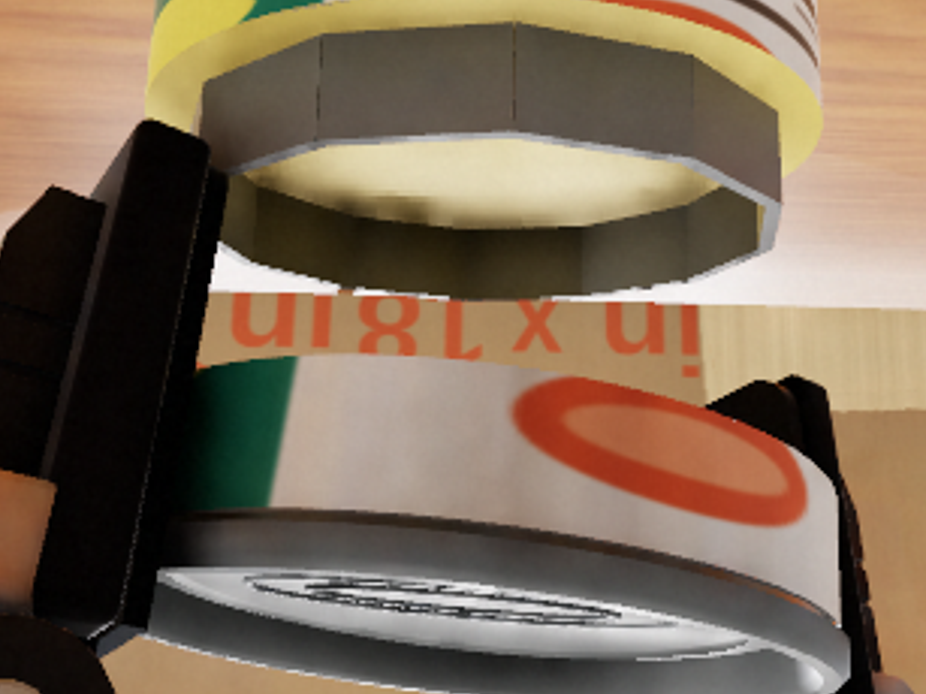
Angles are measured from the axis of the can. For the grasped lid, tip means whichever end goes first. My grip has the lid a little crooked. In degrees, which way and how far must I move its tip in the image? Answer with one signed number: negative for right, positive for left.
5°
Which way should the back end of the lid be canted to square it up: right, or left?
It should be canted right.
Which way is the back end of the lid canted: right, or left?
It's canted left.
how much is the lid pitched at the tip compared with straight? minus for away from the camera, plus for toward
-12°
